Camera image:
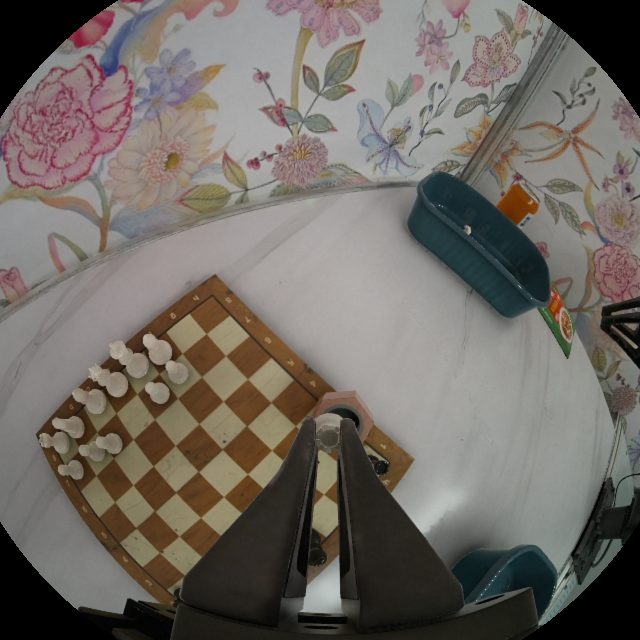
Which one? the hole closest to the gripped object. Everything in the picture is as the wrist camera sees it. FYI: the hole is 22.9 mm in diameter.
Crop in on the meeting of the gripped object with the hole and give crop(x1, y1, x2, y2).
crop(250, 330, 420, 500)
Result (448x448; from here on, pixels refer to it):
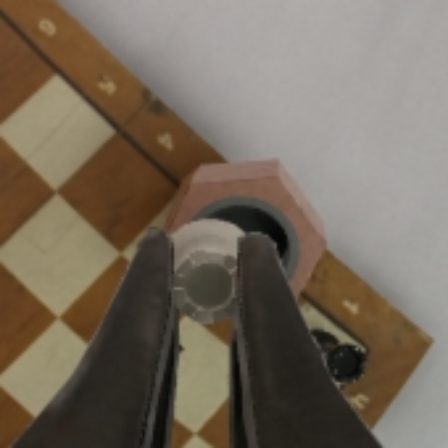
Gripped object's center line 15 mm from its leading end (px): (209, 278)
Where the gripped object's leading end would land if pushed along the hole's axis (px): (225, 214)
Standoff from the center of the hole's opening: 36 mm
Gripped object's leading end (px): (209, 268)
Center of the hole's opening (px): (240, 252)
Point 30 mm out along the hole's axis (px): (230, 302)
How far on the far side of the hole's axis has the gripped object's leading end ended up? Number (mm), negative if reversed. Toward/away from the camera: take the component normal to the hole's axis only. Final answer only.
-8
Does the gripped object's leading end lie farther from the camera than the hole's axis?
No
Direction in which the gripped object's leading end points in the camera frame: [0.03, 0.32, 0.95]
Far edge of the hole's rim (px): (229, 295)
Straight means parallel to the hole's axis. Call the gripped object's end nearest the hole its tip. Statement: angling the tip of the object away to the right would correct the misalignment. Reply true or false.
true
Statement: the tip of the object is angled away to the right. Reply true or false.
false
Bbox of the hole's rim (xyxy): [191, 205, 289, 296]
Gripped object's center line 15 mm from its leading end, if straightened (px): (199, 300)
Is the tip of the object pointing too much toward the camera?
No
